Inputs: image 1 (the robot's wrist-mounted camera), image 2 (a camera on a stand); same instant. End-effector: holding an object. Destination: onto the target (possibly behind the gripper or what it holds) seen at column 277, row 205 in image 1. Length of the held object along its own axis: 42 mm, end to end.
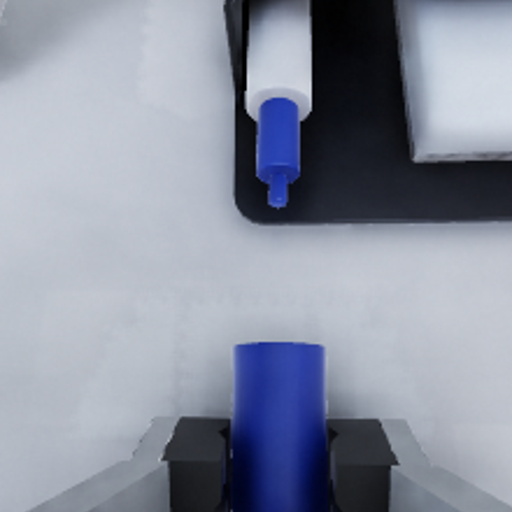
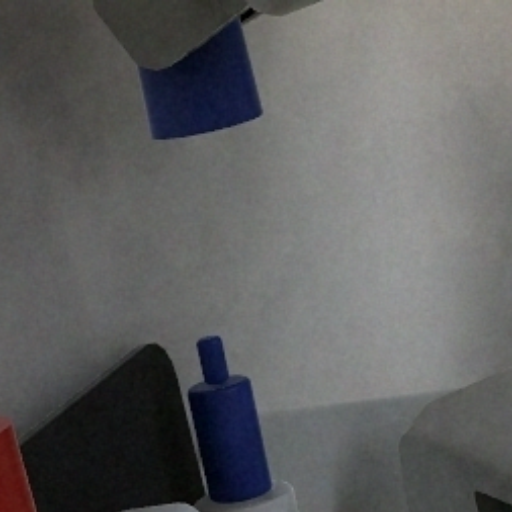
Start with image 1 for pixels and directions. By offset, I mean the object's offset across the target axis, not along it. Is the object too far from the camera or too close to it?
Too close to the camera, by 8.6 mm.
